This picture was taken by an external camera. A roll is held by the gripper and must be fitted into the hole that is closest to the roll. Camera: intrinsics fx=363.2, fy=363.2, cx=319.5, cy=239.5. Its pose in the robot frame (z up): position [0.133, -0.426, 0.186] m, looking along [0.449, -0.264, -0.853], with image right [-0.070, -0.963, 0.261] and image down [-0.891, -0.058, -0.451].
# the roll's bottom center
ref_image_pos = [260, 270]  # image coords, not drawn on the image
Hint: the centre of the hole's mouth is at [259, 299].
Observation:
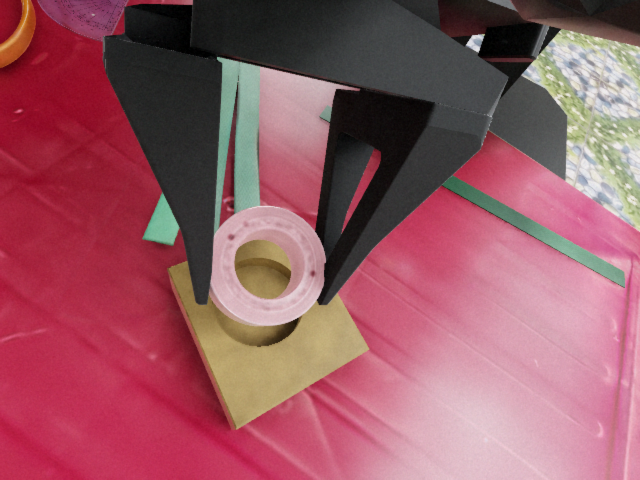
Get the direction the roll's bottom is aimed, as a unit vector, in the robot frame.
[0.23, 0.09, -0.97]

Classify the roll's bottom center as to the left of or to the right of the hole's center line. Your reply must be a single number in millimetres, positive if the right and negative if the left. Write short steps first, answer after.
Bottom at [260, 270], hole at [259, 299]
Gap along the axis ≈ 33.5 mm
Pushed straight in, it lands at [251, 298]
Its miss has a component of 8.1 px to the left
Scale that way ≈ 2.18 px/mm
Offset = 8.1 / 2.18 = 3.7 mm
Final answer: -3.7

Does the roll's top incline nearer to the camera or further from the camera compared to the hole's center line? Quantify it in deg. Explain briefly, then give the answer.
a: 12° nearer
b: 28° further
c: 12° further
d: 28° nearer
Bottom at [260, 270]
10 mm back along its center line: [266, 266]
If it were straight, that would be at [263, 259]
The difference has a component of 5.0 px nearer to the camera
At about 2.56 px/mm, that's 5.0 / 2.56 = 2.0 mm
Its top leans asin(2.0 / 10) = 12° that way, so its bottom points further from the camera
Final answer: a

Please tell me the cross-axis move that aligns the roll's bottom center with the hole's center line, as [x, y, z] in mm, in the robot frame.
[-0.7, -3.7, 0.0]

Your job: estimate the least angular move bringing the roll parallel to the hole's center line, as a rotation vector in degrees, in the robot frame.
[-5, 13, 0]

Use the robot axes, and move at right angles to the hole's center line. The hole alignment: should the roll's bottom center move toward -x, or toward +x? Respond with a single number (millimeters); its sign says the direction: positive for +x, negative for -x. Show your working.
Move to the right ≈ 3.7 mm, along [-0.31, -0.95, 0.00]
Move further from the camera ≈ 0.5 mm, along [0.95, -0.31, 0.00]
x: 3.7 × -0.31 + 0.5 × 0.95 = -0.7 mm
Final answer: -0.7

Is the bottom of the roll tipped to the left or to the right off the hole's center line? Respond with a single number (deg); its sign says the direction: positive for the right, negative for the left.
-9

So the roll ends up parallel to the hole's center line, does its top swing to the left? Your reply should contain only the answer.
Yes
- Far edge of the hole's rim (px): [273, 260]
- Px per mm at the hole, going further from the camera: 2.1
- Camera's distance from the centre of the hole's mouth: 17.2 cm
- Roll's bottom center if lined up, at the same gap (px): [270, 272]
